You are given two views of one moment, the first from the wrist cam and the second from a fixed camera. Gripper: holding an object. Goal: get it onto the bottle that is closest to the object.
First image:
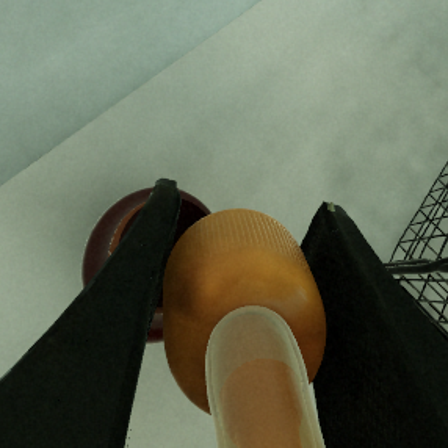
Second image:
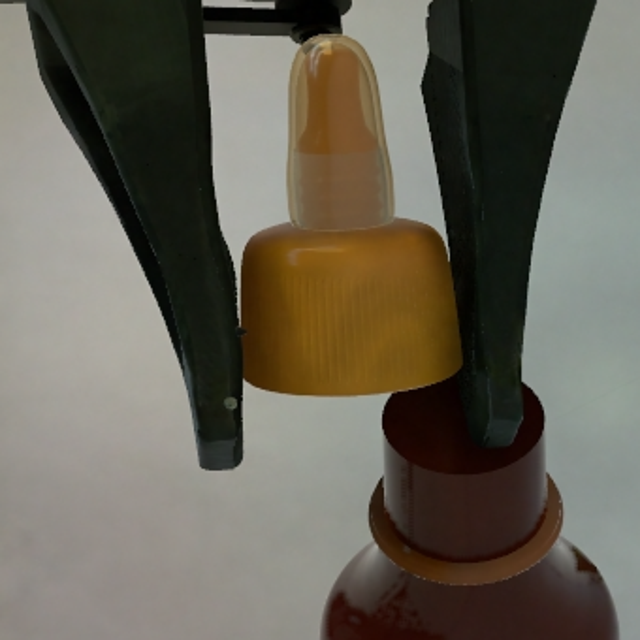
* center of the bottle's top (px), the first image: (168, 248)
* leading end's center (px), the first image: (236, 279)
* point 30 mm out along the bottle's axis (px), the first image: (182, 234)
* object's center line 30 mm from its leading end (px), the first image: (257, 380)
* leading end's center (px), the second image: (352, 370)
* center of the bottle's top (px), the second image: (464, 418)
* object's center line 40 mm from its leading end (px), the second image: (338, 100)
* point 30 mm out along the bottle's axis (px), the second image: (462, 261)
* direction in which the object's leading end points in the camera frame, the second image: [0.02, 0.97, 0.24]
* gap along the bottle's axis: 7.6 mm
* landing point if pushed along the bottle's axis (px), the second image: (354, 408)
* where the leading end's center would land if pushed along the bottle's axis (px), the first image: (228, 280)
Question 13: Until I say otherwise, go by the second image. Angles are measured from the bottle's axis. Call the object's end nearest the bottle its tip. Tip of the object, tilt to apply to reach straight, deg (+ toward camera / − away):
-28°
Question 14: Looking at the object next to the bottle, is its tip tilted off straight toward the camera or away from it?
Its tip is tilted off toward the camera.
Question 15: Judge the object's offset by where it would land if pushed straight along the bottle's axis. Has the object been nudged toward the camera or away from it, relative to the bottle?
Away from it
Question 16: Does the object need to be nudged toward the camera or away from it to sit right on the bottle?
Toward it
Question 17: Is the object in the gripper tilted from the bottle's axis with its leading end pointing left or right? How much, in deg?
right, 1 degree
